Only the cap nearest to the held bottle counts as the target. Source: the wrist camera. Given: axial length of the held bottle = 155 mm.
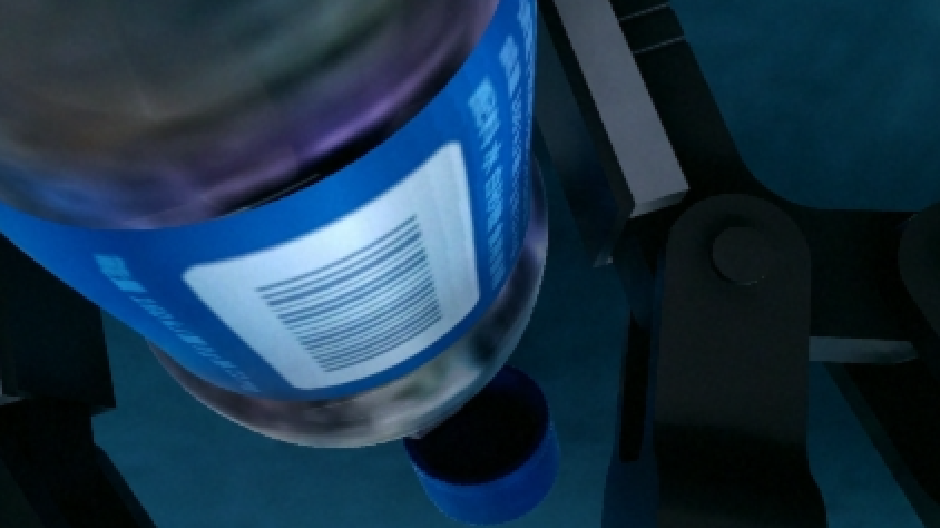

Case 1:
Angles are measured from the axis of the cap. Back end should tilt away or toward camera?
away

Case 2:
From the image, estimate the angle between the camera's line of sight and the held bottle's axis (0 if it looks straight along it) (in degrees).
22.4 degrees

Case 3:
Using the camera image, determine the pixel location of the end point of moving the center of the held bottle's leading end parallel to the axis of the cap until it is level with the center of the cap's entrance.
[427, 425]

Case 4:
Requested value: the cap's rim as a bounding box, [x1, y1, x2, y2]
[410, 367, 539, 477]

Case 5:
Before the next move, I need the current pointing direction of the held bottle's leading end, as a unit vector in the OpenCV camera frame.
[0.20, 0.50, 0.84]

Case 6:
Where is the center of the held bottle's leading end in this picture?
[406, 375]

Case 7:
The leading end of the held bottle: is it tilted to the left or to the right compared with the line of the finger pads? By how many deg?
right, 0.5 degrees

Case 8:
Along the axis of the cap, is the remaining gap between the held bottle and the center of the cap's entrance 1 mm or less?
no

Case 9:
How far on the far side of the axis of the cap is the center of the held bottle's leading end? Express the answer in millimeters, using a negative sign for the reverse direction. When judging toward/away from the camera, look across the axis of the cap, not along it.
+2.8

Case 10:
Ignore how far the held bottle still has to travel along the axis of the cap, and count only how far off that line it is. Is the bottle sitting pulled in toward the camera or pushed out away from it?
Pushed out away from the camera, 2.8 mm.

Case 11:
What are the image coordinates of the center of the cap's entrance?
[474, 419]
